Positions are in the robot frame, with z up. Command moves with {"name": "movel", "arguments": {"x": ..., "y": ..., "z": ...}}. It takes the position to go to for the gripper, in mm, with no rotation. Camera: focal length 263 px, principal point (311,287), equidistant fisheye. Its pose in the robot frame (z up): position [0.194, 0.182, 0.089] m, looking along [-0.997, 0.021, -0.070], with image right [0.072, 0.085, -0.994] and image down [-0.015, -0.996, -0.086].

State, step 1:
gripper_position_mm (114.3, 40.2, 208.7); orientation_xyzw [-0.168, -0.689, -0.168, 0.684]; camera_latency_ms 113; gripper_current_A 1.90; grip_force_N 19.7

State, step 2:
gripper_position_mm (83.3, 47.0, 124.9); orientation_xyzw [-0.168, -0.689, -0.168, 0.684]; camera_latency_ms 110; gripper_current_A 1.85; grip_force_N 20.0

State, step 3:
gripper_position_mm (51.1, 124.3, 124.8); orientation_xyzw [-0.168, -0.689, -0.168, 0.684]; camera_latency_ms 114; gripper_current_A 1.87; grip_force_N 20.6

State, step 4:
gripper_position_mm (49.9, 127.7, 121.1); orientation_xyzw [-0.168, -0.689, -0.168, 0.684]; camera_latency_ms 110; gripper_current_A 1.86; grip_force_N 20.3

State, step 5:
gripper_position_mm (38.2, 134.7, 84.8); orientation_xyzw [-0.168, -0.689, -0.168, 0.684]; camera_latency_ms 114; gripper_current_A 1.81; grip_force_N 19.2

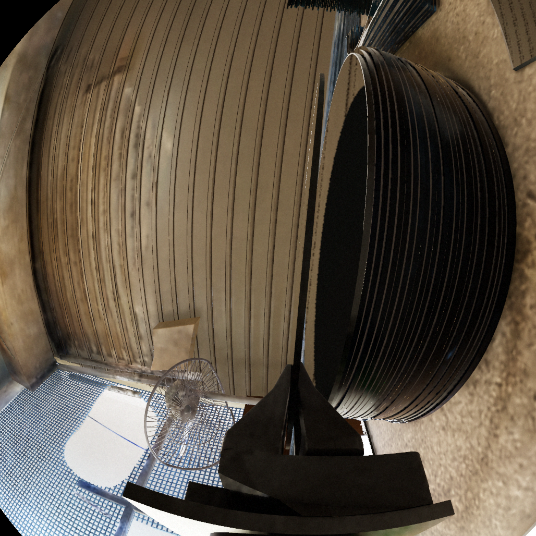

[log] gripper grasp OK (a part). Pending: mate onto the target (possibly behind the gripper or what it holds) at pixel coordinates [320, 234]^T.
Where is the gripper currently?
(38.2, 134.7, 84.8)
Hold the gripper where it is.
{"name": "movel", "arguments": {"x": 38.2, "y": 134.7, "z": 84.8}}
